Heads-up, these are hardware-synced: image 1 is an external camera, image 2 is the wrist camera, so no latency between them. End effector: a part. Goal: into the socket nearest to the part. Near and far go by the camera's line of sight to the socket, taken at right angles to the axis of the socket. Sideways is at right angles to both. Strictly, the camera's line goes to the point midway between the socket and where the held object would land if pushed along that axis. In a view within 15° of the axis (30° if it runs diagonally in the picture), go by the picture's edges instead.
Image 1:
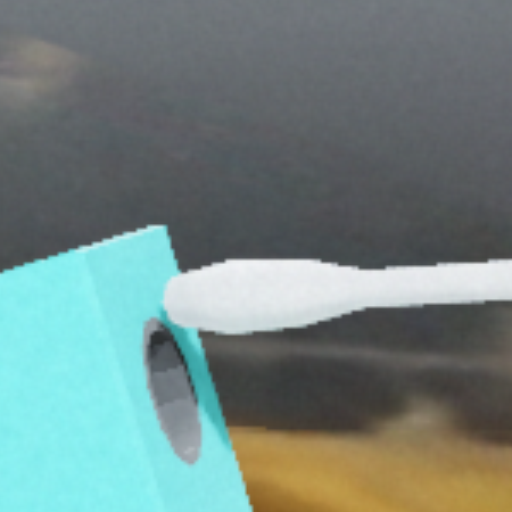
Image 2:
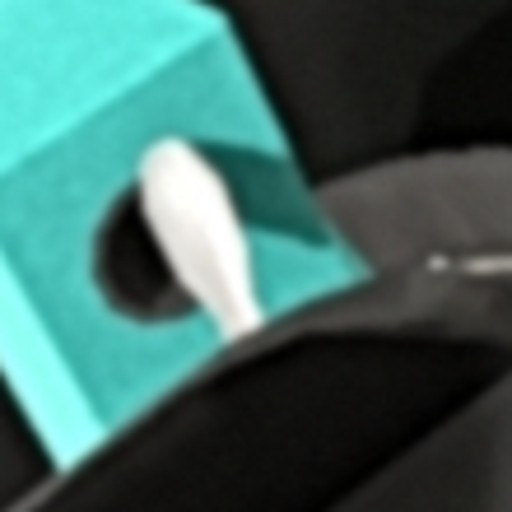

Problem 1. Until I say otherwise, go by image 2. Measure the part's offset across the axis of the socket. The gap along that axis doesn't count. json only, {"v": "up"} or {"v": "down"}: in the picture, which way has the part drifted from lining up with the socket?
{"v": "up"}

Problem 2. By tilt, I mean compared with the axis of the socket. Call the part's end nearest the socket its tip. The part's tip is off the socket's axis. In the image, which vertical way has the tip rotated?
Up

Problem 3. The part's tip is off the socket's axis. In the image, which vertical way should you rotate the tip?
Down

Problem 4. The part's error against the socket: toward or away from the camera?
Toward

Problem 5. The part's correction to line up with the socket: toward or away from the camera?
Away

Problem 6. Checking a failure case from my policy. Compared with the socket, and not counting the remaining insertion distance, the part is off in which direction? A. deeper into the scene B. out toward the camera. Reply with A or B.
B
